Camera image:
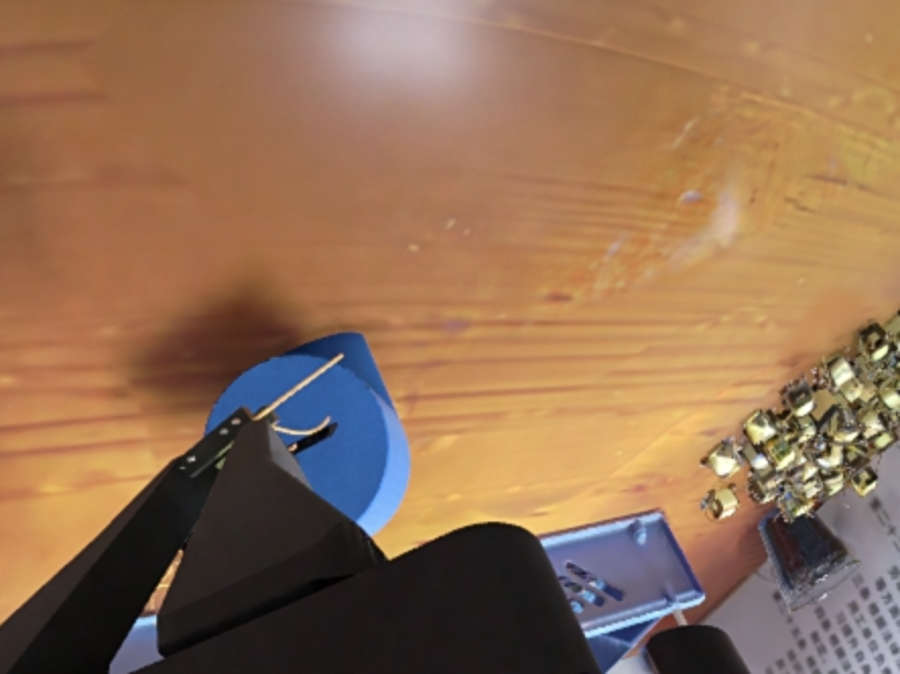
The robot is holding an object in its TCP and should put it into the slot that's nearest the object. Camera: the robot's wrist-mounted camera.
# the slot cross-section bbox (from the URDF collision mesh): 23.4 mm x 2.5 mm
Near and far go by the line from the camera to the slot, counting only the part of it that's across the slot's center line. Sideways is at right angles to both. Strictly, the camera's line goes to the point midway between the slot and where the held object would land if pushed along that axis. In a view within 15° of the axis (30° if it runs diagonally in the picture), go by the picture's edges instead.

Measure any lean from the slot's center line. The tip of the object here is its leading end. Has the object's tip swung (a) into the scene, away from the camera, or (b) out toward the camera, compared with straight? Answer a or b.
a

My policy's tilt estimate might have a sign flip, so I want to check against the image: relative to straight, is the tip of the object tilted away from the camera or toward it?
The tip is tilted away from the camera.

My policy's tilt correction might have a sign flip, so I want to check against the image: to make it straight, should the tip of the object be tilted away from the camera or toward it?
The tip should be tilted toward the camera.

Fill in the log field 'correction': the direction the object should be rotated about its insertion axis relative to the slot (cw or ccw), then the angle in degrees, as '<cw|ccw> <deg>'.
cw 11.3

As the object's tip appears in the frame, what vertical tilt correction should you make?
Tip tilted down

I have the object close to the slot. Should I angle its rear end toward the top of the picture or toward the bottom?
Top

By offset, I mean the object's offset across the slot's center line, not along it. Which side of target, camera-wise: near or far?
Near.

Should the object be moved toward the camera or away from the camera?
away from the camera

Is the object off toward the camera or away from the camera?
toward the camera
